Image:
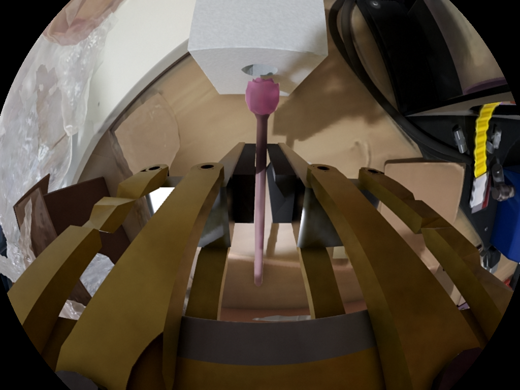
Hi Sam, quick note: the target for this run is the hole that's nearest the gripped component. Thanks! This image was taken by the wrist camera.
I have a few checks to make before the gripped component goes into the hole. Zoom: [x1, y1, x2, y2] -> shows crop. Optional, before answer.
[140, 30, 330, 220]
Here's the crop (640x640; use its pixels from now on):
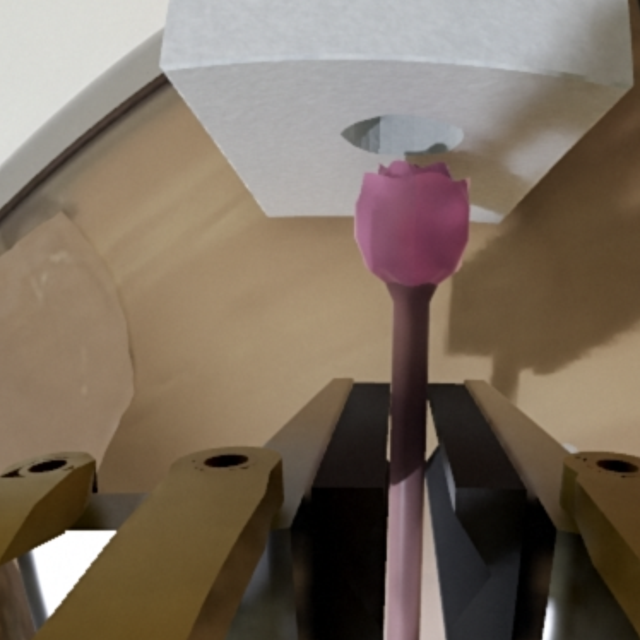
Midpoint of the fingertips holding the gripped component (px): (408, 432)
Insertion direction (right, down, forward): [0.03, -0.96, -0.29]
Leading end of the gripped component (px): (414, 162)

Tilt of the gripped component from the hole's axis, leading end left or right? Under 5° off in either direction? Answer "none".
none
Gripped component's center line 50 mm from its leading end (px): (408, 423)
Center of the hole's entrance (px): (403, 137)

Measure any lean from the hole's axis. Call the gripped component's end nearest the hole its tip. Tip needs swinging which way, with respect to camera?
Away from the camera.

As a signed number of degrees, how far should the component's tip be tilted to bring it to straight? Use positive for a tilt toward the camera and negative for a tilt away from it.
-14.6°
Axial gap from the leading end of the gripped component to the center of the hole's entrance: 4.4 mm
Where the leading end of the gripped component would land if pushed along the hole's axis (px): (415, 140)

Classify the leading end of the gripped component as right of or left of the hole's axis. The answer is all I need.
Right

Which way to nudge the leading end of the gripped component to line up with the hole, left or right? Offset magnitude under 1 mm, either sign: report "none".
Left

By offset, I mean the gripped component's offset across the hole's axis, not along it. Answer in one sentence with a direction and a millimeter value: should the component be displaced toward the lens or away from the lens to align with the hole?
It should be displaced 1.6 mm toward the lens.

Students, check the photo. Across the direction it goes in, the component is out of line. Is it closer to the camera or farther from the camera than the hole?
Farther
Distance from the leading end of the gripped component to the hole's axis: 2.7 mm
